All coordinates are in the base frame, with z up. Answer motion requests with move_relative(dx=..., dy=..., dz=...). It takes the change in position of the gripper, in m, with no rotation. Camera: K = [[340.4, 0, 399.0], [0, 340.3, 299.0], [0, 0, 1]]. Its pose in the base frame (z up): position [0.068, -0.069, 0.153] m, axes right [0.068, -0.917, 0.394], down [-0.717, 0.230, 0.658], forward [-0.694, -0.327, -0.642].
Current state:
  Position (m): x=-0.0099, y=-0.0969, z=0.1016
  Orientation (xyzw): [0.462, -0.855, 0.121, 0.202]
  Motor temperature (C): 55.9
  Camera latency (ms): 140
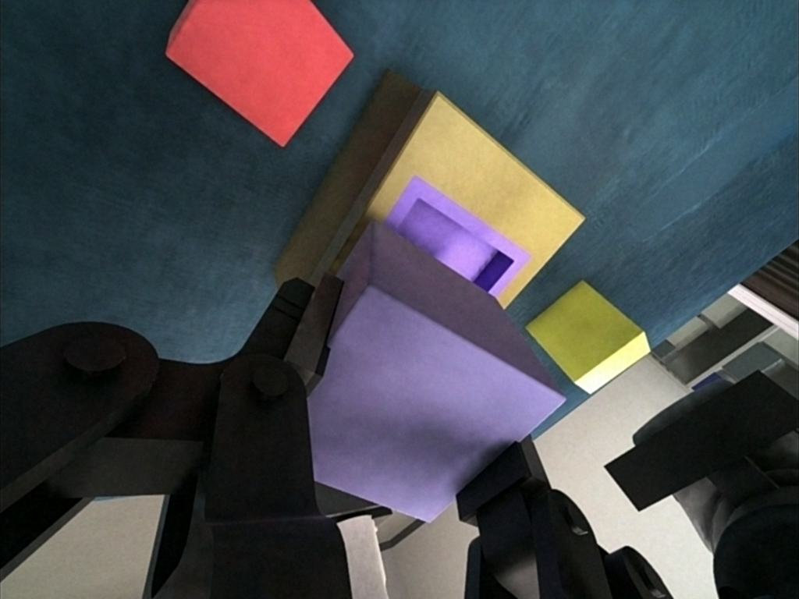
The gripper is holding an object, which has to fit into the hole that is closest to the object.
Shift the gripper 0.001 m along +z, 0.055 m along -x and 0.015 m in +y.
move_relative(dx=-0.0550, dy=0.0150, dz=0.0010)

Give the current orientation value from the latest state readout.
[0.462, -0.855, 0.121, 0.202]

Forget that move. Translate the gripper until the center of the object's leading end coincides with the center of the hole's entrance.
move_relative(dx=-0.0036, dy=-0.0225, dz=-0.0153)
